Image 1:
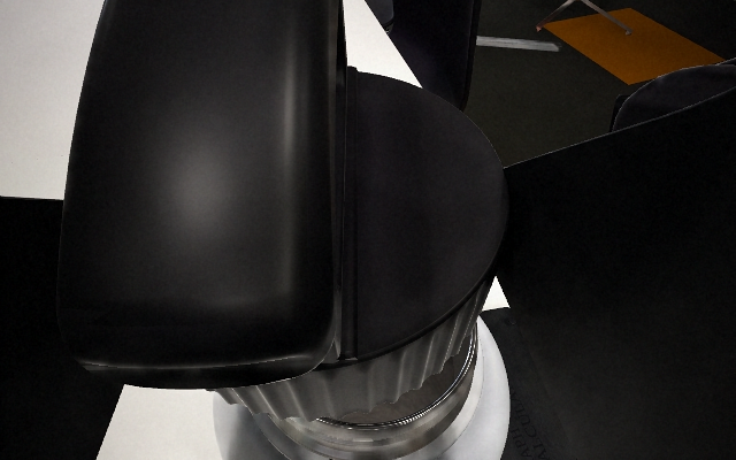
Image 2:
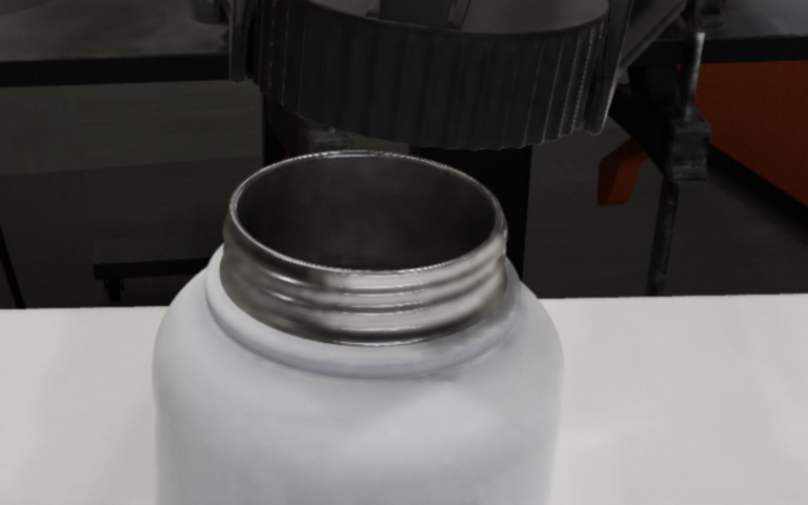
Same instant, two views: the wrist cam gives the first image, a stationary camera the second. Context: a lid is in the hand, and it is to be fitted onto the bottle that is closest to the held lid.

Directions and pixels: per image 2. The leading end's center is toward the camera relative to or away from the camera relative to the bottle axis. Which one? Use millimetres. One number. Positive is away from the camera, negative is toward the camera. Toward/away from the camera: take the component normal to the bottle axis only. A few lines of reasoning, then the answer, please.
Image 2: leading end at (420,87), bottle at (366,205)
Image 1: leading end at (322,255), bottle at (364,316)
Let g be the gap along the axis, d the offset away from image 2's camera, and s the offset to the right in image 2
s ≈ 9.7 mm
In image 2 it looks 24.2 mm out along the axis: 0.89 g + 0.45 d - 0.01 s = 24.2
In image 1 it looks 12.2 mm out along the axis: 0.53 g - 0.83 d - 0.14 s = 12.2
Solving: g = 26.9 mm, d = 0.8 mm
So: 0.8
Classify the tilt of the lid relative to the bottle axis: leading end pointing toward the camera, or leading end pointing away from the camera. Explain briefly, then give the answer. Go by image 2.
Leading end at (420,87)
10 mm back along its center line: (426,38)
If it were straight, that would be at (422,39)
The difference has a component of 1.0 px away from the camera
At about 1.76 px/mm, that's 1.0 / 1.76 = 0.6 mm
Its top leans asin(0.6 / 10) = 3° that way, so its leading end points toward the camera
So: toward
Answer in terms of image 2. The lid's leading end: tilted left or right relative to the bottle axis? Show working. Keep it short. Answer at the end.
Leading end at (420,87)
10 mm back along its center line: (426,38)
If it were straight, that would be at (422,39)
The difference has a component of 3.5 px right
At about 5.08 px/mm, that's 3.5 / 5.08 = 0.7 mm
Its top leans asin(0.7 / 10) = 4° that way, so its leading end points left
So: left
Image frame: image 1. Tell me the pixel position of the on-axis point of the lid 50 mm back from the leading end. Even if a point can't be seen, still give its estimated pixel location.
(281,29)
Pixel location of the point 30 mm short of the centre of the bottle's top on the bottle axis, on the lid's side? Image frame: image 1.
(368,238)
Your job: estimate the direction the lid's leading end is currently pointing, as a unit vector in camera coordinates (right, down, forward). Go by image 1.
[0.03, 0.62, 0.78]
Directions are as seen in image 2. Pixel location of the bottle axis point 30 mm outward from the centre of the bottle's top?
(372,70)
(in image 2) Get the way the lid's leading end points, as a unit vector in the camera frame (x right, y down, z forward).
[-0.12, 0.90, 0.42]
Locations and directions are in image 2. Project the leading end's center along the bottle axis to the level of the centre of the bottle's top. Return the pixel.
(413,206)
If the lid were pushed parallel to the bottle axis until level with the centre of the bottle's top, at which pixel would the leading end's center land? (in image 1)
(327,323)
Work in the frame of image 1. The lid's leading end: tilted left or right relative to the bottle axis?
right
